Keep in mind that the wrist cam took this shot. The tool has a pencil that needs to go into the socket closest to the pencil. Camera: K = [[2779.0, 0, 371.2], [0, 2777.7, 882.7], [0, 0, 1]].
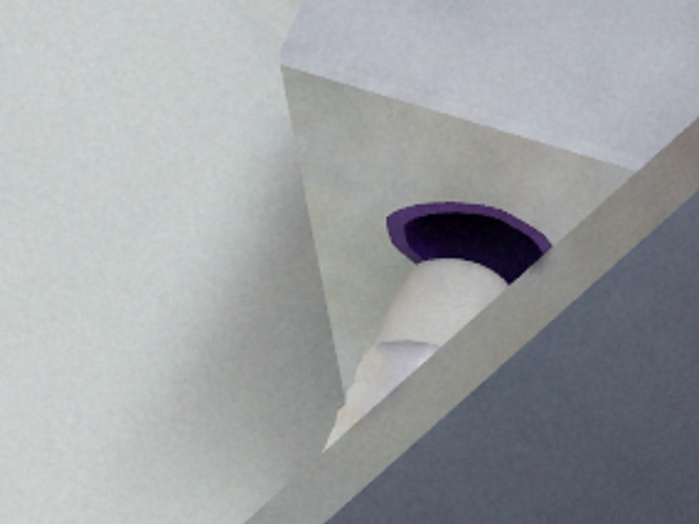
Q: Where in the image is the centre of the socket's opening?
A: [482, 257]
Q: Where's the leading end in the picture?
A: [469, 287]
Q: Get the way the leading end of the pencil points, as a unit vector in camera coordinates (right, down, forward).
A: [0.37, -0.88, 0.29]
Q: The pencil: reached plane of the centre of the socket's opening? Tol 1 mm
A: yes
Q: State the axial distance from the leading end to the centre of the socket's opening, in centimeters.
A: 0.06
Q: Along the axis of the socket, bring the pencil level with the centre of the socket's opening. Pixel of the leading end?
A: [473, 278]
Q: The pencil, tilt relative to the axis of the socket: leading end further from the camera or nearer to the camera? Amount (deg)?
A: 2 degrees further
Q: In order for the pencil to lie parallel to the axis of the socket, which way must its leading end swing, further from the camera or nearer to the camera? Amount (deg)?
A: 2 degrees nearer
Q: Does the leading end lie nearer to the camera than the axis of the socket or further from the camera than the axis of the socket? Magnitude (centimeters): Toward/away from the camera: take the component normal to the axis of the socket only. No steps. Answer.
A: 0.26 cm further
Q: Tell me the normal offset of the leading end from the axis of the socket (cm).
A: 0.26
